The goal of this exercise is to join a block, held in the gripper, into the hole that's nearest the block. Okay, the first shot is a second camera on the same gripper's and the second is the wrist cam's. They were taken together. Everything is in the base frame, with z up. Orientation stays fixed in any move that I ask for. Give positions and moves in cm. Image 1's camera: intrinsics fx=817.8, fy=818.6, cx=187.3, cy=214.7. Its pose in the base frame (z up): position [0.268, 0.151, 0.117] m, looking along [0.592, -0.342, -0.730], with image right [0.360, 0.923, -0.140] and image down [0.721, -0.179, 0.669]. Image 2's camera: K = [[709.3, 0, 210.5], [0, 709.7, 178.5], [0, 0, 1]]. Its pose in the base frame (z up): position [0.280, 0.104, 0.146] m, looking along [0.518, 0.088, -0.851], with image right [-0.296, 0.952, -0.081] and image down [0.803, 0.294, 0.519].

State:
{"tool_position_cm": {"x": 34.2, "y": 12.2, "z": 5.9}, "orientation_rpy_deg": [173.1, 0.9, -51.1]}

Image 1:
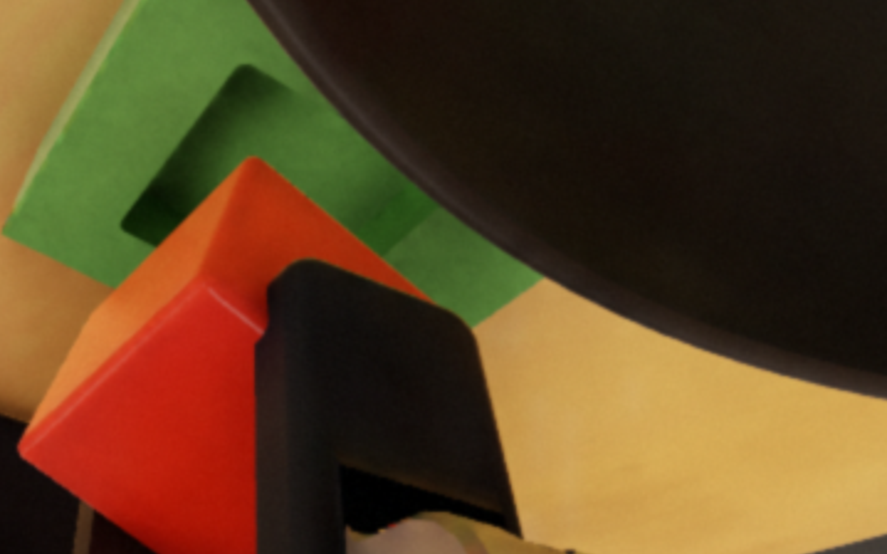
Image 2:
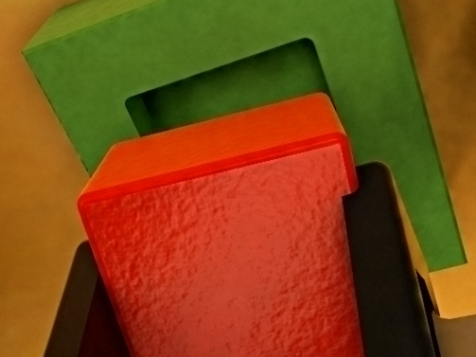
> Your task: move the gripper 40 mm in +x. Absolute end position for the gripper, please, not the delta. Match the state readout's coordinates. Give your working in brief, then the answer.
Now at {"x": 34.2, "y": 12.2, "z": 5.9}
Move by {"x": 4.0, "y": 0.0, "z": 0.0}
x: 34.2 + 4.0 = 38.2
y: 12.2 + 0.0 = 12.2
z: 5.9 + 0.0 = 5.9
=> {"x": 38.2, "y": 12.2, "z": 5.9}
